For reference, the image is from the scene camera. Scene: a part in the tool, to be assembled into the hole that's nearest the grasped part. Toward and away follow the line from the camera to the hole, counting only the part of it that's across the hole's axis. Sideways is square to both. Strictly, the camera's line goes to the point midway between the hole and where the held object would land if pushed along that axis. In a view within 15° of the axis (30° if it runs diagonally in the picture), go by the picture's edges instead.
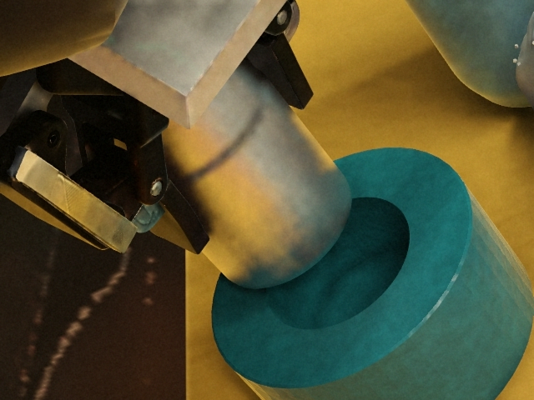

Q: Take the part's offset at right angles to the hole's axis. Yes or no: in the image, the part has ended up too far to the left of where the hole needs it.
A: Yes
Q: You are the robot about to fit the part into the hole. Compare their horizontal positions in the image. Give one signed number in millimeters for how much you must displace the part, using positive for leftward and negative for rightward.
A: -5.6 mm
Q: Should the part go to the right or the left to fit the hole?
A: It should go to the right.
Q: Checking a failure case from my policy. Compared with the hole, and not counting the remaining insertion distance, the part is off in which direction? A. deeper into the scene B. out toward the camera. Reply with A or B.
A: A
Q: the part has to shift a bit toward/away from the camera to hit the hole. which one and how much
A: toward, 23.4 mm
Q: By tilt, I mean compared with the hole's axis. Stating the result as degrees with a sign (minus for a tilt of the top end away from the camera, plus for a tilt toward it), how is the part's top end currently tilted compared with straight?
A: -5.3°
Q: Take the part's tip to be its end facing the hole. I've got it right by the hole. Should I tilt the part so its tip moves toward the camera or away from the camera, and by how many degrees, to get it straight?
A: Tip away from the camera, 5.3°
